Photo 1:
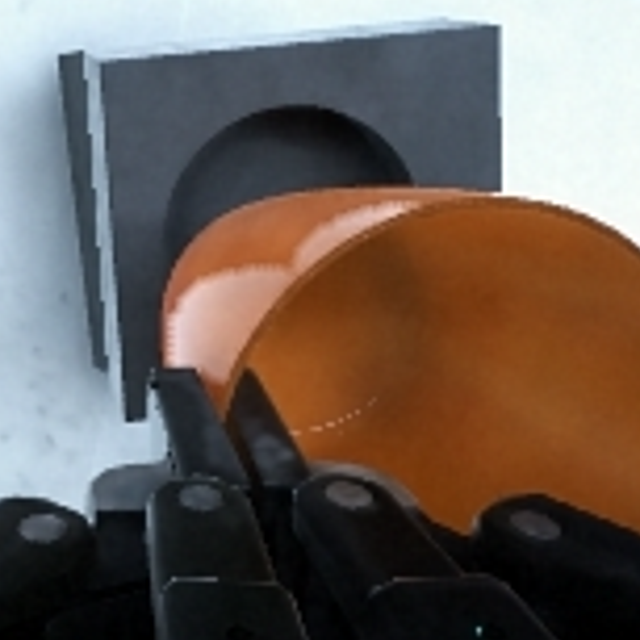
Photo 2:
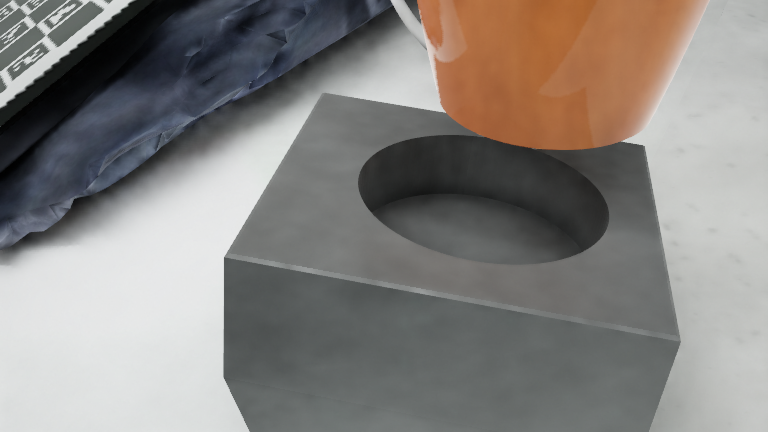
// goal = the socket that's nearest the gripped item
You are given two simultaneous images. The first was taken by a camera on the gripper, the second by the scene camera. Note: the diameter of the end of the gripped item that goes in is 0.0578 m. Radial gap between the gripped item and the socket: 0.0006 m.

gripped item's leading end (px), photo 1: (273, 311)
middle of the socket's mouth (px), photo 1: (292, 234)
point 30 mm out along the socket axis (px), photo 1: (335, 268)
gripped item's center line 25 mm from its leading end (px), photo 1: (320, 348)
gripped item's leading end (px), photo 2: (543, 103)
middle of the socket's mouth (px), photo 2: (483, 192)
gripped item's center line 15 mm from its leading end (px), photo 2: (550, 42)
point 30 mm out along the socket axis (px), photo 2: (504, 73)
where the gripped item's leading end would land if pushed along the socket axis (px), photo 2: (528, 177)
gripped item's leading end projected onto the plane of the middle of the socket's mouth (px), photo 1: (250, 285)

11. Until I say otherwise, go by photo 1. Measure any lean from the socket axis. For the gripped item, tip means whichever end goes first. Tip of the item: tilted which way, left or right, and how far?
5° to the left

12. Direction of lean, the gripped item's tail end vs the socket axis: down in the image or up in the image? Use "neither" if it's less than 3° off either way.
neither

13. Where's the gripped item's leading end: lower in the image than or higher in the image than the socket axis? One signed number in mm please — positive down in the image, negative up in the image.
12.2

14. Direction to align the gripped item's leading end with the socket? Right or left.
right

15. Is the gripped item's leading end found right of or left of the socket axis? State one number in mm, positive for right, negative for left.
-9.3

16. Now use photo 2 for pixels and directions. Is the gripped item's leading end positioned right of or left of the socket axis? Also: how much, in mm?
9.8 mm right

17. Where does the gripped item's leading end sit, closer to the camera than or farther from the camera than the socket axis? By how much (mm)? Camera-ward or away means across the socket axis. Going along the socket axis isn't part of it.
11.7 mm farther

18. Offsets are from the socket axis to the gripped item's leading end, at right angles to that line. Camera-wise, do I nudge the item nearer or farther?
nearer

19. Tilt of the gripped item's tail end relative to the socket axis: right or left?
left

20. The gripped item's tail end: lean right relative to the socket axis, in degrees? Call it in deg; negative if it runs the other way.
-5
